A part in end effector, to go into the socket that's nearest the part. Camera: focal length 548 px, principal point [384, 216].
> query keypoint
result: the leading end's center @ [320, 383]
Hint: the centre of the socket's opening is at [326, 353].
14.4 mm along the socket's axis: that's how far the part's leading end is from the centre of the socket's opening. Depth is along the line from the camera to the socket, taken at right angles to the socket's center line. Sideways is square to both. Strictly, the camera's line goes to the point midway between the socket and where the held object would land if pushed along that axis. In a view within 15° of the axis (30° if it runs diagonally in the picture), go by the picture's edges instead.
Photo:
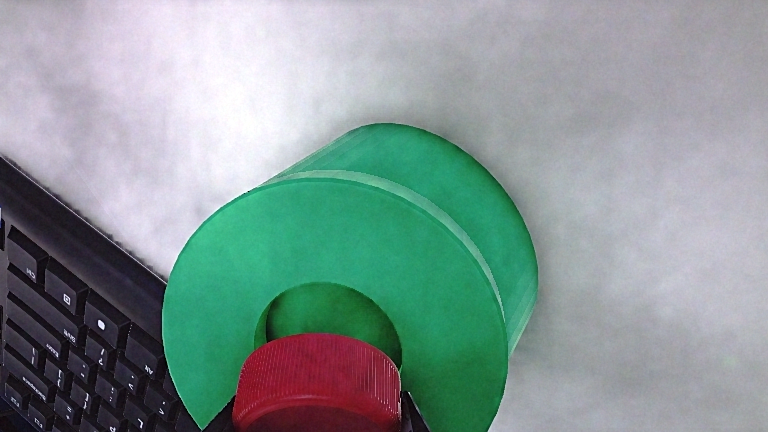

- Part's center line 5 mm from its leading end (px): [318, 406]
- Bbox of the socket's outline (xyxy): [254, 282, 401, 420]
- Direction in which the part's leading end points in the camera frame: [-0.01, -0.64, 0.77]
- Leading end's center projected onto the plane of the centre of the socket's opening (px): [338, 347]

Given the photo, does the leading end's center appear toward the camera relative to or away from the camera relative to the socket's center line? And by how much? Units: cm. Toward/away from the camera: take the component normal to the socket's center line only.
Toward, 0.25 cm

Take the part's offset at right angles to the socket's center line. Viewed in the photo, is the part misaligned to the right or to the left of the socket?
Right

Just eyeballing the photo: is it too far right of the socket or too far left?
It's too far right.

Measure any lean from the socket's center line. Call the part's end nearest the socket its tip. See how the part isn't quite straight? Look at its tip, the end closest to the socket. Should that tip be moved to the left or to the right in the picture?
Right

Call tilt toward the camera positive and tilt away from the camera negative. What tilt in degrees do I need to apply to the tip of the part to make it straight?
-20°

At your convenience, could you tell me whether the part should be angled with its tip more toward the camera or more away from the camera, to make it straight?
Away
